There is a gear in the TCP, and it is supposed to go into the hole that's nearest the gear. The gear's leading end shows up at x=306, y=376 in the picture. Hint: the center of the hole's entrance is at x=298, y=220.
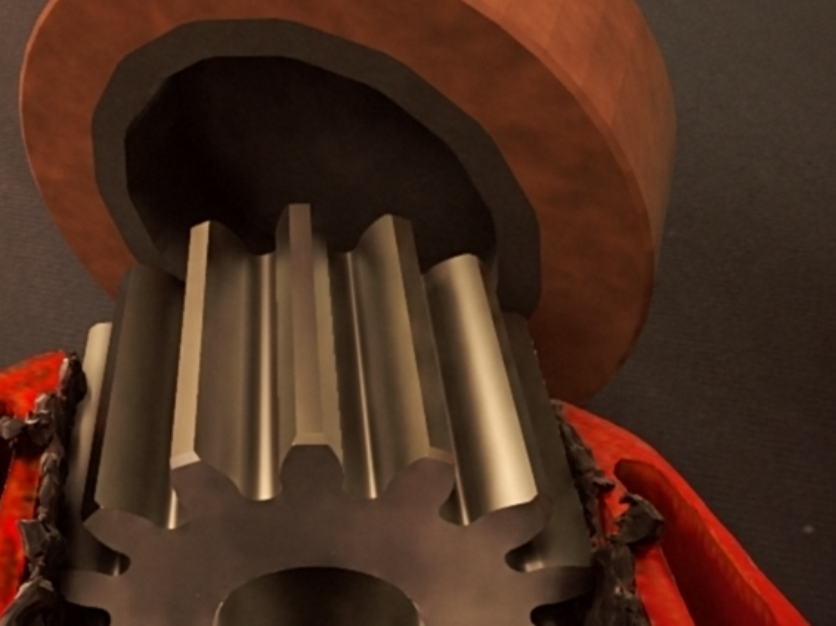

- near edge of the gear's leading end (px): x=377, y=207
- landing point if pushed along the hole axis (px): x=371, y=236
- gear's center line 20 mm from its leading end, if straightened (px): x=220, y=562
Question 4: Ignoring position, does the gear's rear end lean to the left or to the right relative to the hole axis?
right
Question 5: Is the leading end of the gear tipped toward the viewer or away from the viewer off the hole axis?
away
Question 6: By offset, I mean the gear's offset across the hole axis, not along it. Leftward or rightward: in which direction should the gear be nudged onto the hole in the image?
Leftward
